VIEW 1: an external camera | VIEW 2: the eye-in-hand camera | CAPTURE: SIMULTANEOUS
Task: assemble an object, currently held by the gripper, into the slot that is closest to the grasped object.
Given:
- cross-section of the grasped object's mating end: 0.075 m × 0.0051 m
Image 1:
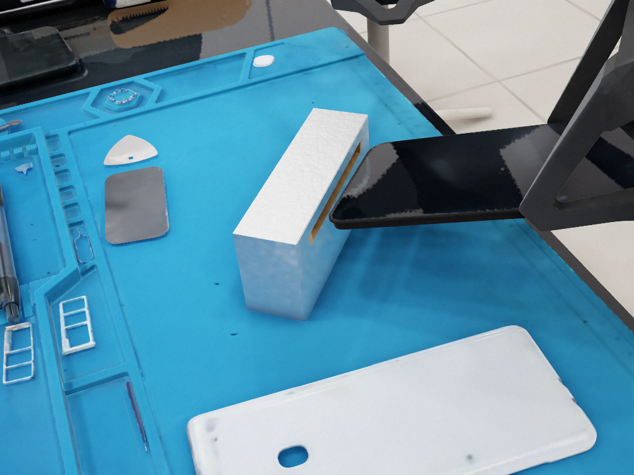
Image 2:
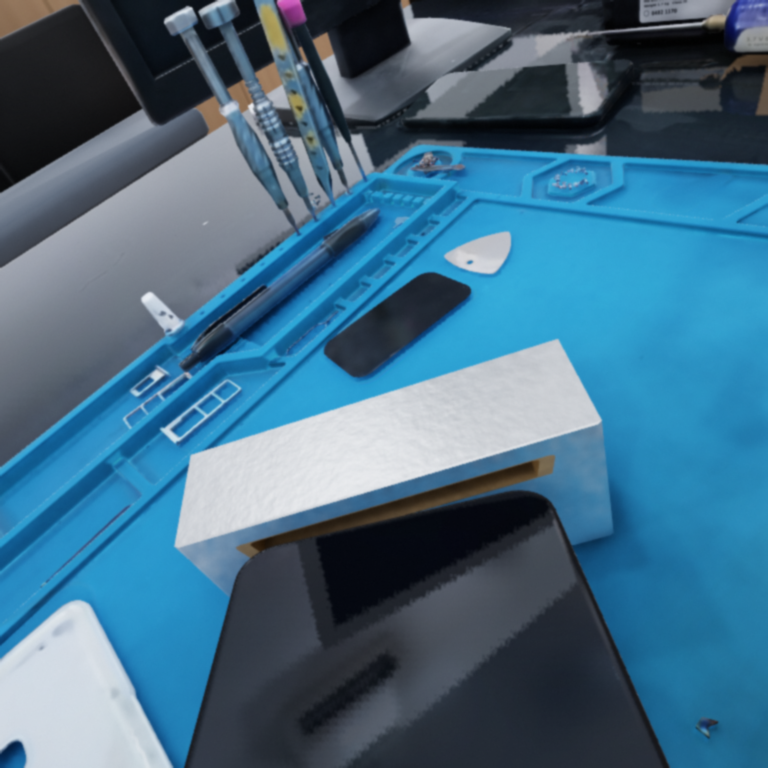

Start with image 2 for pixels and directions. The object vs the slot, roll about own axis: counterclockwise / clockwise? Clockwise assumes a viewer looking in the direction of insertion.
clockwise
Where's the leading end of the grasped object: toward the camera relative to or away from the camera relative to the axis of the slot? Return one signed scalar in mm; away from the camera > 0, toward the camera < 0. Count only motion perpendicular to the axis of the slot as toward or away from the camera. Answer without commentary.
-3.7
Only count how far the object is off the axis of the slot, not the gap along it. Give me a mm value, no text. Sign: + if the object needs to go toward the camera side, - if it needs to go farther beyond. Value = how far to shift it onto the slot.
-3.7
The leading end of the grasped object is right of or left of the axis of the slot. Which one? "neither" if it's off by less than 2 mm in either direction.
neither
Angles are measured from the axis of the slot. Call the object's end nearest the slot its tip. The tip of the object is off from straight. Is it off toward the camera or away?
away
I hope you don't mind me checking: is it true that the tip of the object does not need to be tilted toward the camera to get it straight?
No
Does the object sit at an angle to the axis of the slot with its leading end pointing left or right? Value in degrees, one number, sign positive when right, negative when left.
4
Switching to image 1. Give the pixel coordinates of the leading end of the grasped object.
(350, 184)
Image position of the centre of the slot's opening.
(337, 188)
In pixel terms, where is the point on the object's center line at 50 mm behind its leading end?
(445, 176)
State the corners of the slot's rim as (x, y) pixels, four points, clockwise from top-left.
(360, 141), (360, 151), (312, 241), (311, 230)
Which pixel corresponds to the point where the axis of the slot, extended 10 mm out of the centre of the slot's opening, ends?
(356, 191)
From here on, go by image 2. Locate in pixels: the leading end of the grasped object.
(393, 524)
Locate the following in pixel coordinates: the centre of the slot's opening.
(392, 510)
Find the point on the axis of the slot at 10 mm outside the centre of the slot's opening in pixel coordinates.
(397, 544)
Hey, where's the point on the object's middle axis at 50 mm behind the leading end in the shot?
(402, 725)
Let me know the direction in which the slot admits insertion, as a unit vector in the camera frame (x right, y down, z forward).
[-0.11, -0.66, 0.74]
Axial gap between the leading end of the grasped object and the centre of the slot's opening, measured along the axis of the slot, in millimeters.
6.7 mm
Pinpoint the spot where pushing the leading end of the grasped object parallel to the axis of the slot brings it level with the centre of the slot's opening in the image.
(390, 501)
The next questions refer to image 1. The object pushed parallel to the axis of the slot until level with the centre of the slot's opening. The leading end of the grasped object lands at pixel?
(337, 182)
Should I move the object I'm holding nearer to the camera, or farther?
I should move it farther.
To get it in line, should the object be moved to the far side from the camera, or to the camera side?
To the far side from the camera, 2.0 mm.
